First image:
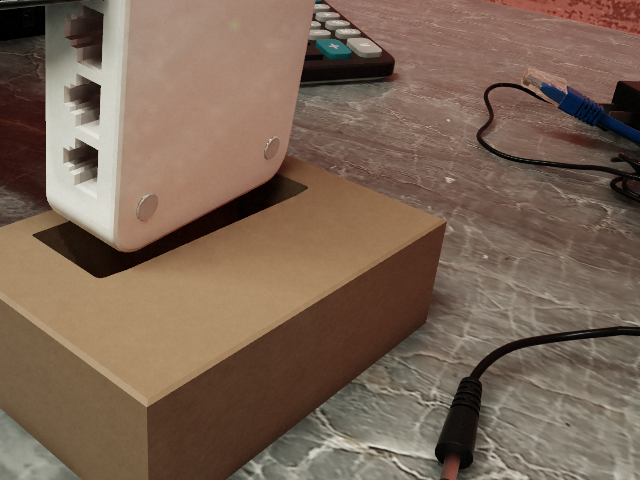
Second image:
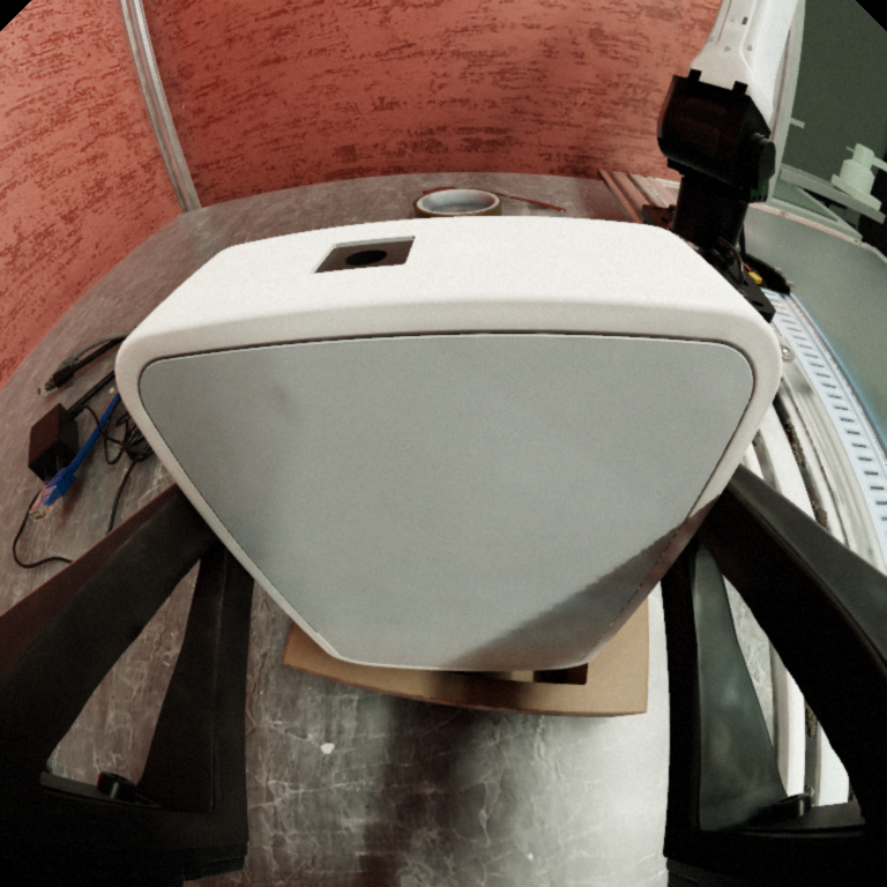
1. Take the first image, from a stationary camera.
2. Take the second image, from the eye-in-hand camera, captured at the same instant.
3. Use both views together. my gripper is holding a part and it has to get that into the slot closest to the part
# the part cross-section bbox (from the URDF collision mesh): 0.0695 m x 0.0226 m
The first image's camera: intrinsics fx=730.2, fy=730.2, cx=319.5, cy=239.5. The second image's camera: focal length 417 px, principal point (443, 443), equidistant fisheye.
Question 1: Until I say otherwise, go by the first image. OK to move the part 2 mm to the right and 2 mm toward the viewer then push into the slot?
Not yet. Tilt the part's rear end 4.9° to the left and 4.1° away from the viewer, pivoting on its bottom. Turn it 6.8° clockwise, as seen from its rear end. Then make that move, and guide it straight in.
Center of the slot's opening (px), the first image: (185, 209)
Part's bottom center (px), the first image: (177, 197)
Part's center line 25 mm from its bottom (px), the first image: (186, 111)
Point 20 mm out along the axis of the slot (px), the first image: (185, 139)
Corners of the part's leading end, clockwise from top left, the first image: (59, 219), (217, 150), (275, 179), (125, 258)
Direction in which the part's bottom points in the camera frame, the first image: [-0.19, 0.83, 0.53]
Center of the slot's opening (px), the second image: (462, 627)
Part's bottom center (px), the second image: (461, 634)
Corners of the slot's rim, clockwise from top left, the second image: (352, 566), (591, 594), (587, 685), (329, 649)
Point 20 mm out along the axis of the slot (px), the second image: (460, 609)
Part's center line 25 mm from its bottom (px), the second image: (458, 600)
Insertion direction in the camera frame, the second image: [0.07, 0.62, 0.78]
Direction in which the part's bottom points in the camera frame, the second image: [0.07, 0.70, 0.71]
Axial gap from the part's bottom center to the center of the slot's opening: 3 mm
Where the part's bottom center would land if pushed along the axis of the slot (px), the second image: (461, 636)
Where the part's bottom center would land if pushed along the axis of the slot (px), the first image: (177, 206)
